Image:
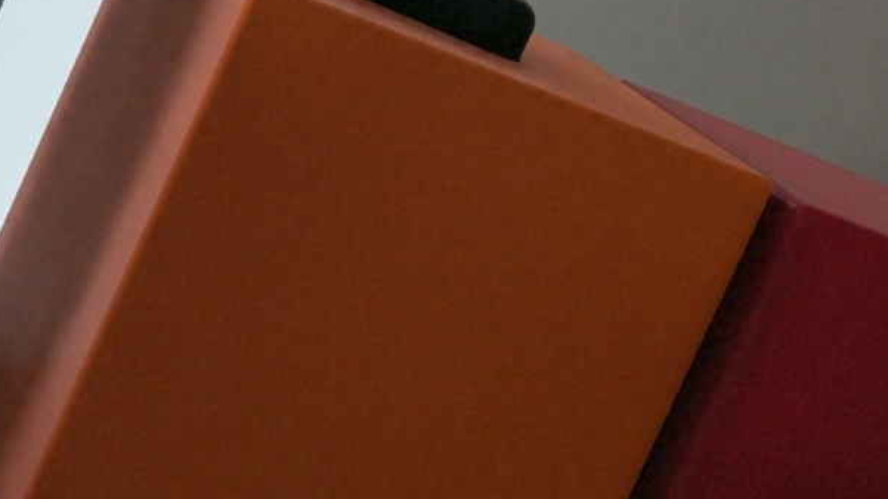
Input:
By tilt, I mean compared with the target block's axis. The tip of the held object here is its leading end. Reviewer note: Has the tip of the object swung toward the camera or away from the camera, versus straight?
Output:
The tip has swung 3° away from the camera.
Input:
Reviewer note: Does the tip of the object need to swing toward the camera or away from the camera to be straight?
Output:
The tip needs to swing 3° toward the camera.
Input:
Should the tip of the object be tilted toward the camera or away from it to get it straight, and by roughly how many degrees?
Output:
Toward the camera, 3°
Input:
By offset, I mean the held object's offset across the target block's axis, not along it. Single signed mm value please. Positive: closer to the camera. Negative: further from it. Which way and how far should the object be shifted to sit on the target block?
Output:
3
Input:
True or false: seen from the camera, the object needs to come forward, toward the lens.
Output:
True
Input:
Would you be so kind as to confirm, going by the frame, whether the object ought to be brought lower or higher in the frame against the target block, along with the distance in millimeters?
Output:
Lower, 1 mm
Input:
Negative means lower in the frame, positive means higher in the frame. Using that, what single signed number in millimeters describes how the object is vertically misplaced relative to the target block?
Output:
+1 mm
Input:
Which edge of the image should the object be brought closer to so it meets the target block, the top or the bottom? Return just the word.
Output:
bottom
